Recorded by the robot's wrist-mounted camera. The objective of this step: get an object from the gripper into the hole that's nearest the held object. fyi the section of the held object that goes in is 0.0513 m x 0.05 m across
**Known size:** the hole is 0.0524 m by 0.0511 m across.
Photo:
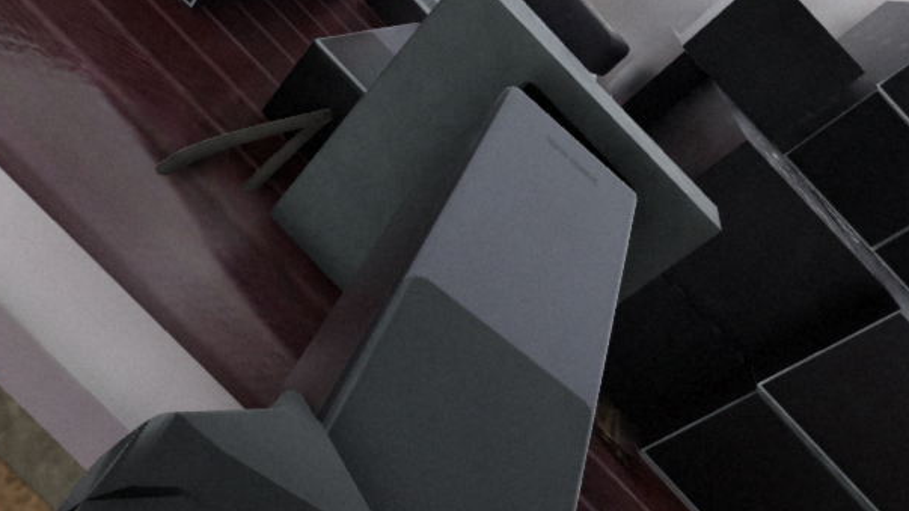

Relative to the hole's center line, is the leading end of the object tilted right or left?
right
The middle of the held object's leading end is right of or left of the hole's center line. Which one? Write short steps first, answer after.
Leading end at [525, 180], hole at [529, 185]
Gap along the axis ≈ 14.8 mm
Pushed straight in, it lands at [535, 168]
Its miss has a component of 5.4 px right
Scale that way ≈ 2.88 px/mm
Offset = 5.4 / 2.88 = 1.9 mm
=> right
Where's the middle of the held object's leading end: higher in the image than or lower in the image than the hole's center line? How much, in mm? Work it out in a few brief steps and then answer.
Leading end at [525, 180], hole at [529, 185]
Gap along the axis ≈ 14.8 mm
Pushed straight in, it lands at [535, 168]
Its miss has a component of 17.5 px up in the image
Scale that way ≈ 2.81 px/mm
Offset = 17.5 / 2.81 = 6.2 mm
=> higher, 6.2 mm
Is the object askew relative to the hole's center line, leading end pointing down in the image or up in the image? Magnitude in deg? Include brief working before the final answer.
Leading end at [525, 180]
50 mm back along its center line: [474, 298]
If it were straight, that would be at [476, 238]
The difference has a component of 66.9 px down in the image
At about 3.67 px/mm, that's 66.9 / 3.67 = 18.2 mm
Its tail end leans asin(18.2 / 50) = 21° that way, so its leading end points up in the image
=> up, 21 degrees
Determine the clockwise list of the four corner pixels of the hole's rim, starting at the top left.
[527, 77], [639, 193], [530, 281], [430, 177]
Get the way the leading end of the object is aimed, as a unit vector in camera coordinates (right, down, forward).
[0.33, -0.63, 0.70]
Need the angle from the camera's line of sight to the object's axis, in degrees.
41 degrees
